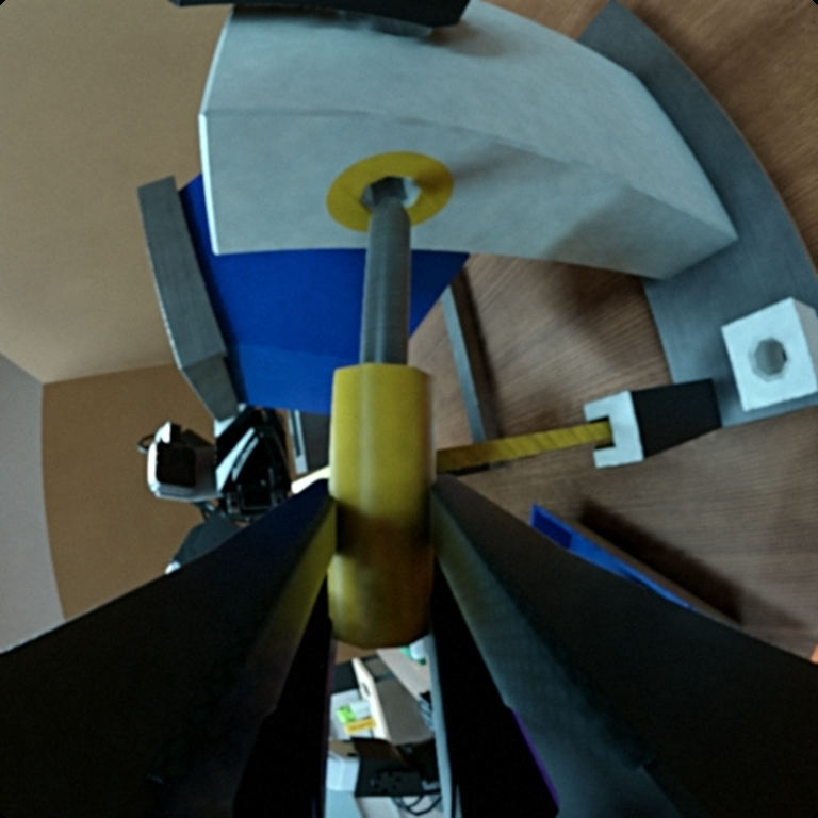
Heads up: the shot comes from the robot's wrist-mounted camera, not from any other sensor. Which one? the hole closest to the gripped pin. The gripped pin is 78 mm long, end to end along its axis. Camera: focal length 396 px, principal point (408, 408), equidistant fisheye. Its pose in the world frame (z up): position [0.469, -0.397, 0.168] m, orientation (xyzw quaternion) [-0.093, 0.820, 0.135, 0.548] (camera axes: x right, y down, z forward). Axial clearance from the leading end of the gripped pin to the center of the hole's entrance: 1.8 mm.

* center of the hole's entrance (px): (390, 196)
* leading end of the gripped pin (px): (391, 202)
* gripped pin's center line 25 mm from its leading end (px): (386, 314)
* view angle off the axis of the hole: 50 deg
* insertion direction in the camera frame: [-0.19, -0.97, 0.16]
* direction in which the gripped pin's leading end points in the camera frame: [0.02, -0.98, 0.17]
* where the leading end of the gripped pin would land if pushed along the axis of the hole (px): (390, 195)
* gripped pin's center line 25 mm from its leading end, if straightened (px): (416, 312)

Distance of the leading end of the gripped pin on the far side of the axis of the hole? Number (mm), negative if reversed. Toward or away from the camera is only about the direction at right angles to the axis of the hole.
-0.4

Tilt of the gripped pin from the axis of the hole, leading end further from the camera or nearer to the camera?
further

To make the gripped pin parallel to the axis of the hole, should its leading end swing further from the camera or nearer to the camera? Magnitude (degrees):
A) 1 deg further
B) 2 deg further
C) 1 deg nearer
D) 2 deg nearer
D

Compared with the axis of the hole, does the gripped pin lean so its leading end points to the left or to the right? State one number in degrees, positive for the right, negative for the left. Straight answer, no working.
12

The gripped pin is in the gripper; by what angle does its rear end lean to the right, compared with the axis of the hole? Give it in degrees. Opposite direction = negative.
-12

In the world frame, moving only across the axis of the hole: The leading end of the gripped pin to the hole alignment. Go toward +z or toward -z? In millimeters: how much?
0.2 mm -z

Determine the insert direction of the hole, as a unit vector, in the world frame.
[0.50, -0.87, 0.00]

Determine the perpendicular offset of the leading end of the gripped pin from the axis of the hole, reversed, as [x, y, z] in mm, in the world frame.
[0.3, 0.1, -0.2]
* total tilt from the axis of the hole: 12 deg
